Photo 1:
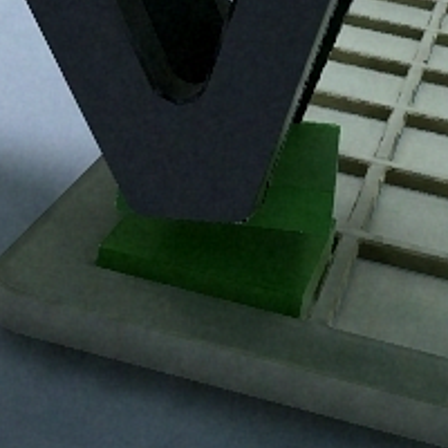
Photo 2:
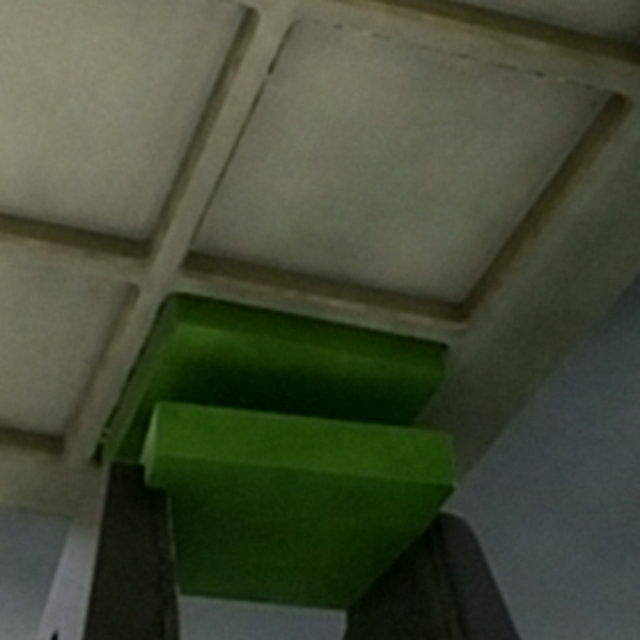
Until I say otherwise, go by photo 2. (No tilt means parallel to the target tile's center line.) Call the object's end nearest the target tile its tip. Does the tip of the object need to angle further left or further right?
Further left
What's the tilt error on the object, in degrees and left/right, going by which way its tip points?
2° right
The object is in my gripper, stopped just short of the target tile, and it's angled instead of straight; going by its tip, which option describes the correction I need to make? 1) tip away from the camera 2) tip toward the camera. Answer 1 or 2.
1
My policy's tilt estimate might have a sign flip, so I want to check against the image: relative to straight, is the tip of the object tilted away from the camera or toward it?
The tip is tilted toward the camera.
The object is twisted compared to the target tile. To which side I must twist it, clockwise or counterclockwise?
Clockwise
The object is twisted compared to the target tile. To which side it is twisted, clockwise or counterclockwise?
Counterclockwise
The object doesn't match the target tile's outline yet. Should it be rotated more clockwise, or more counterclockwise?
It should be rotated more clockwise.
